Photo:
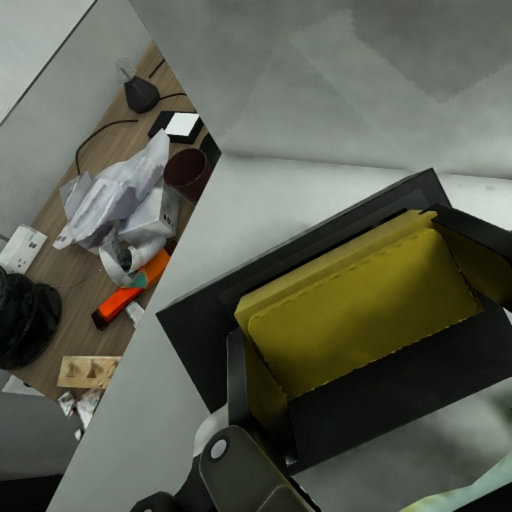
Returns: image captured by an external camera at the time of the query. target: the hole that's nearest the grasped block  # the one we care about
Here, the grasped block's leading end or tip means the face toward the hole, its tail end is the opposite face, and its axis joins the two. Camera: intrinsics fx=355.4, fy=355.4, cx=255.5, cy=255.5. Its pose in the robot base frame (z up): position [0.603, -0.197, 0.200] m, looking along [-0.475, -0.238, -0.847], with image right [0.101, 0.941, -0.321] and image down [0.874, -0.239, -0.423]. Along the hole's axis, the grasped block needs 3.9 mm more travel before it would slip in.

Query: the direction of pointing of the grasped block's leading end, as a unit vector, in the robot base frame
[-0.59, -0.13, -0.79]
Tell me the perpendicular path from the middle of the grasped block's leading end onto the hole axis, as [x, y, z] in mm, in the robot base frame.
[0.0, -0.1, 0.0]
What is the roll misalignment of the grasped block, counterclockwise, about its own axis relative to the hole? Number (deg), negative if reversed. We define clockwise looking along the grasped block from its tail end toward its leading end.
0.3
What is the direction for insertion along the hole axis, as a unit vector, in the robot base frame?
[-0.55, -0.15, -0.82]
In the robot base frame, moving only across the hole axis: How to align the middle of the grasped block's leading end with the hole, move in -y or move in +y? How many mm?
0 mm
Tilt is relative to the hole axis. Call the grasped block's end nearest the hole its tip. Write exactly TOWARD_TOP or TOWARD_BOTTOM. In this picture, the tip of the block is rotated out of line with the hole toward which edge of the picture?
TOWARD_TOP
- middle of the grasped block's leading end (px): (344, 295)
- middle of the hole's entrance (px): (341, 293)
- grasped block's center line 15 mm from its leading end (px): (352, 308)
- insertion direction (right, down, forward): [0.07, -0.09, 0.99]
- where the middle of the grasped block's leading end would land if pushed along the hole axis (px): (342, 293)
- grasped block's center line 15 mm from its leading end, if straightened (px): (353, 305)
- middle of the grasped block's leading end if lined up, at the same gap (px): (343, 295)
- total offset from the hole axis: 0 mm
